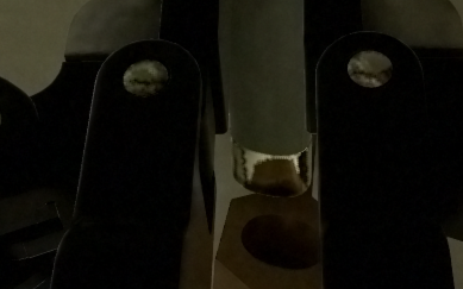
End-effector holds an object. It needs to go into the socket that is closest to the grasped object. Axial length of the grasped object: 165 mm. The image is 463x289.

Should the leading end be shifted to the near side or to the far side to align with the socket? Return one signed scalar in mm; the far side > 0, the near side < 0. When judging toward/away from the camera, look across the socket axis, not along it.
-8.4
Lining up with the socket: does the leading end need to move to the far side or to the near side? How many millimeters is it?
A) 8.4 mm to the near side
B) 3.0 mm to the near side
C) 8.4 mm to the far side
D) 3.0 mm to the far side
A
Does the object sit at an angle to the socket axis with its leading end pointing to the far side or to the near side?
Far side
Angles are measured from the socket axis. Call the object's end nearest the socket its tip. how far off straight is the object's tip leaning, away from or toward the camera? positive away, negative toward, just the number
+3°
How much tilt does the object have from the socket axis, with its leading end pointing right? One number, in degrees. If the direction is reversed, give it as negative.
4
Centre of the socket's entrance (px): (282, 241)
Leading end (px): (271, 177)
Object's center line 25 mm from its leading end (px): (270, 107)
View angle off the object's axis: 30°
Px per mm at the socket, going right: 5.0
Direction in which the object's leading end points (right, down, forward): [0.03, 0.67, 0.74]
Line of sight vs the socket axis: 30°
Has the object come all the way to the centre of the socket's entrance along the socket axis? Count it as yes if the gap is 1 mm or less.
No
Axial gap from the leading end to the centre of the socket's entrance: 9.3 mm
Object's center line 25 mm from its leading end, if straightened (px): (281, 103)
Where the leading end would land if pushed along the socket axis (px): (268, 202)
